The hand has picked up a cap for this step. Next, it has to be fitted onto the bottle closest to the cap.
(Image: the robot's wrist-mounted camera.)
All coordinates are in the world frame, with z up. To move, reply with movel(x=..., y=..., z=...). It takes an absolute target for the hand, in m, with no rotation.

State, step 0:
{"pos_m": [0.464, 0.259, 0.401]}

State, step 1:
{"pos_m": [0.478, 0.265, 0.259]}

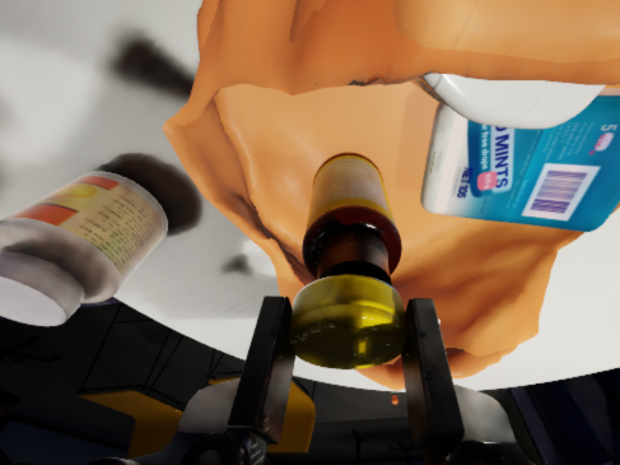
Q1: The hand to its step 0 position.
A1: movel(x=0.464, y=0.259, z=0.401)
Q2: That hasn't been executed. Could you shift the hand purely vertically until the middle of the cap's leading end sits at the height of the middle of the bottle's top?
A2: movel(x=0.478, y=0.265, z=0.242)
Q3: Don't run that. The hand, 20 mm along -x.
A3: movel(x=0.458, y=0.265, z=0.259)
